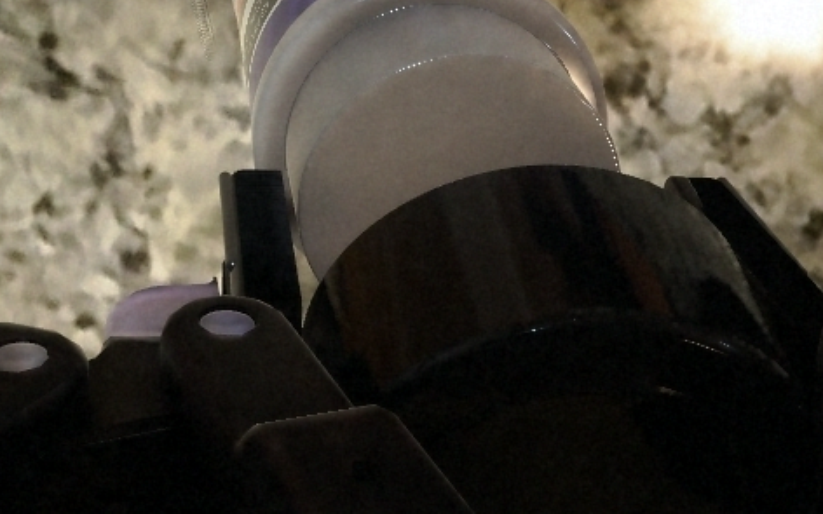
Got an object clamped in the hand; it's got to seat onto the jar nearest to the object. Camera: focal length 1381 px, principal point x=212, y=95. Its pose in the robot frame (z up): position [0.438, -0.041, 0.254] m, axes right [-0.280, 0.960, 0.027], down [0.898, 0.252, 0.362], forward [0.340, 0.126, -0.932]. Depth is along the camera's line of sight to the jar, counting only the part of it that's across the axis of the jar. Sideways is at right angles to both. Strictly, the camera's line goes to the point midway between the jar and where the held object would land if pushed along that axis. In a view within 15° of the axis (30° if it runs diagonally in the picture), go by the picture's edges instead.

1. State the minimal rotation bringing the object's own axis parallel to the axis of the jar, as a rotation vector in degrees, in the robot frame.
[3, -11, 0]
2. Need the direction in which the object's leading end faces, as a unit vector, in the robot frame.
[-0.19, -0.04, -0.98]
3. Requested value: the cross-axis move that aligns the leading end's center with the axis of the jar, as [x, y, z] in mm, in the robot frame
[-1.6, -1.5, 0.0]
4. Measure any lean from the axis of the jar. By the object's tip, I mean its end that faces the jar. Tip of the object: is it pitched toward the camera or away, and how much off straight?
Toward, 10°
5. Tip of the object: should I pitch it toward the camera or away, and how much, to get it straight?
Away, 10°
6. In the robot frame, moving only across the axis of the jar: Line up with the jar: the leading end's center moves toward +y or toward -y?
-y
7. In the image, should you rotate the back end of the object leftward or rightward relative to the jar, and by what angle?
Rightward, 5°
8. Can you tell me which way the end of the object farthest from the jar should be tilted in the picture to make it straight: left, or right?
Right
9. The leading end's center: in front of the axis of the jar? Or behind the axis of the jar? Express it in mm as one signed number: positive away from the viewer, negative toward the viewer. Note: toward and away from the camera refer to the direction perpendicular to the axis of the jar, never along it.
2
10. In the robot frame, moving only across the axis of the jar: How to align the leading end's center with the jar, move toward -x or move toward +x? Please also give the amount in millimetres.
2 mm -x
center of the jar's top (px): x=460, y=207
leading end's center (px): x=521, y=343
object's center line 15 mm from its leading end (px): x=554, y=456
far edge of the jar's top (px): x=517, y=335
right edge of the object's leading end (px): x=741, y=271
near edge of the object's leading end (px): x=445, y=182
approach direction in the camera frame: [-0.03, -0.36, 0.93]
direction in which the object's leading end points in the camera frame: [-0.01, -0.54, 0.84]
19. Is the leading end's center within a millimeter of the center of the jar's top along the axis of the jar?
no
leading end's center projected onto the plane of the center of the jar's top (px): x=467, y=221
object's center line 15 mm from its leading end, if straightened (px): x=560, y=431
